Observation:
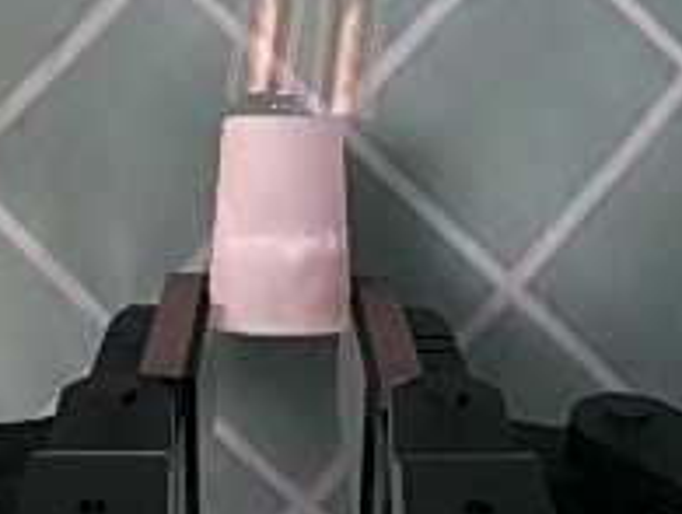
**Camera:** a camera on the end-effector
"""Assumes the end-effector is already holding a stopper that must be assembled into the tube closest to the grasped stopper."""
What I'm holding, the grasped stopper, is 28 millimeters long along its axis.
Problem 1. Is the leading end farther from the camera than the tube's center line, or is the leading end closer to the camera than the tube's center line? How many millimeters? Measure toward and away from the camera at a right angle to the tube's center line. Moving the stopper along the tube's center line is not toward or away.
Unclear from this view: probably between 3.0 mm closer and 20.0 mm farther. A closer look or another angle would help.
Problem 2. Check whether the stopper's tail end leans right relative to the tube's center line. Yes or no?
Yes
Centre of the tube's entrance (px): [298, 107]
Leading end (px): [282, 118]
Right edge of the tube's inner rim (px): [365, 116]
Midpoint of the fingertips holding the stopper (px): [278, 356]
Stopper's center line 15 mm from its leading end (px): [280, 230]
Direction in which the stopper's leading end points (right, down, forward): [0.02, -1.00, 0.09]
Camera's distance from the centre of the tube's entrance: 14.9 cm
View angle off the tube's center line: 85 degrees
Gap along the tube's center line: 1.8 mm
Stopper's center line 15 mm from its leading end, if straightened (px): [267, 229]
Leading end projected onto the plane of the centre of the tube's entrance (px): [284, 105]
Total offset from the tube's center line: 1.9 mm
